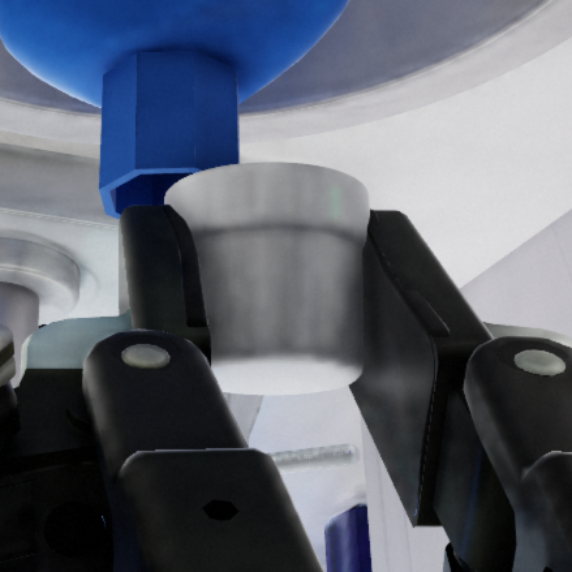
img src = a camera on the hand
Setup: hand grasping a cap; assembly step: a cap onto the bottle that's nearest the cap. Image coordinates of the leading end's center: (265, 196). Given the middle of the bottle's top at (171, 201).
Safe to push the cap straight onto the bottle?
No. Swing the cap's tail end 7 degrees nearer to the camera, pivoting on its leading end. Move the cap 12.3 mm to the left and 12.6 mm further from the camera. Then push it straight on.

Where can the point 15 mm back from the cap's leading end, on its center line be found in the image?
(269, 313)

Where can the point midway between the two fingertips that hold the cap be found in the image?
(257, 272)

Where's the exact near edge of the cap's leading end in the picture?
(268, 160)

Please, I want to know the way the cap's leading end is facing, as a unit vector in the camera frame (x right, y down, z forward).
[0.03, -0.92, 0.39]

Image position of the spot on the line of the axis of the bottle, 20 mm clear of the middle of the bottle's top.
(171, 339)

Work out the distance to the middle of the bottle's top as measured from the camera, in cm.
18.6 cm

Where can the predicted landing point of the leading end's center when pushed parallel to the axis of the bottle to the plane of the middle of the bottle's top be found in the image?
(263, 155)

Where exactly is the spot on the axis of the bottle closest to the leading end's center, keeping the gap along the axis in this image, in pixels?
(171, 240)
